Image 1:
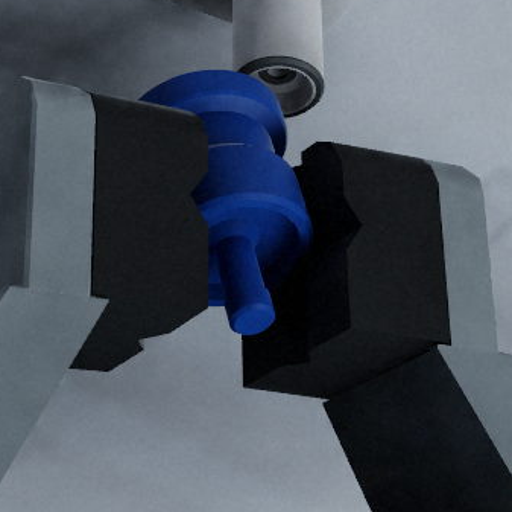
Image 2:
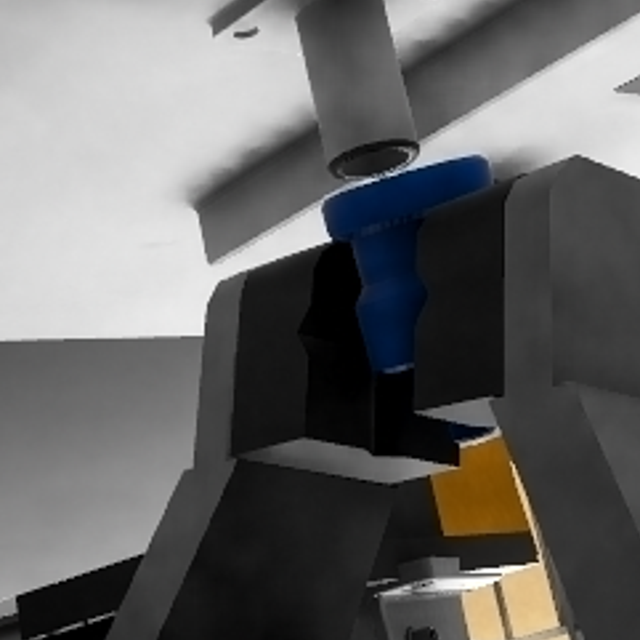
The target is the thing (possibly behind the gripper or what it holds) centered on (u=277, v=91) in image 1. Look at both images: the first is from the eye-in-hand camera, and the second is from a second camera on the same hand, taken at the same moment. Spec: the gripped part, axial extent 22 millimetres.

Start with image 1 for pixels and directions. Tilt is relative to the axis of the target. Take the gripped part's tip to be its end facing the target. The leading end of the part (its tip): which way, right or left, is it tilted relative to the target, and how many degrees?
Left, 12°

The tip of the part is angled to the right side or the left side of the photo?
It is angled to the left side.

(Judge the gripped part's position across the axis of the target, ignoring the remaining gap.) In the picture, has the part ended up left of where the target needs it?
Yes

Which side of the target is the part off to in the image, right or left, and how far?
Left, 6.9 mm

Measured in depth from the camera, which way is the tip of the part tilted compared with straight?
Away from the camera

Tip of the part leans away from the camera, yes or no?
Yes

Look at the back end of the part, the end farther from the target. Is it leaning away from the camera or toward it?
Toward it
